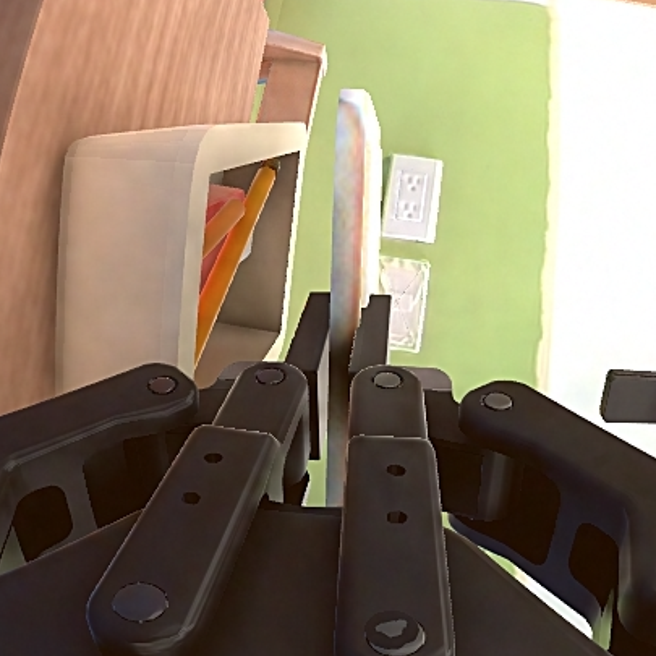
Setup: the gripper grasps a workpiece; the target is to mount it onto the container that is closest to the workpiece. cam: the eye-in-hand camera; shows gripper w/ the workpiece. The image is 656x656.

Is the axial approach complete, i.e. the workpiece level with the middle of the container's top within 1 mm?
no
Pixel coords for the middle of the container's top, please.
[255, 277]
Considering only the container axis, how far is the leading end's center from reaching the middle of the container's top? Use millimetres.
37 mm
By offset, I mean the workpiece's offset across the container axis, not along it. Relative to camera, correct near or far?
Far
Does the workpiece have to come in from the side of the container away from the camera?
No
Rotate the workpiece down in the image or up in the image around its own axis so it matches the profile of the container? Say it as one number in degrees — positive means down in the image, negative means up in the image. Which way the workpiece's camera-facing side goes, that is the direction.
4
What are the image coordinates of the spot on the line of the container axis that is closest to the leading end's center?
[355, 292]
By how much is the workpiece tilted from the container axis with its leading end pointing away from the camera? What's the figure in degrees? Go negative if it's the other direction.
-1
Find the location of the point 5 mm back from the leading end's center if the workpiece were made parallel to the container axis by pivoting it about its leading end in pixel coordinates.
[367, 295]
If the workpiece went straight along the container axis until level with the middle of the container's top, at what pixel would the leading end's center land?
[243, 277]
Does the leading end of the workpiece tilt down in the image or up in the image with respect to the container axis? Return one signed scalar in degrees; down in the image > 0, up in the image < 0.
6
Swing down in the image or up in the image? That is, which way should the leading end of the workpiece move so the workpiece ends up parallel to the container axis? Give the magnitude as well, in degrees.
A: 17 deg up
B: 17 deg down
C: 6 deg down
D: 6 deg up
D
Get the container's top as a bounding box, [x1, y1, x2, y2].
[171, 121, 309, 536]
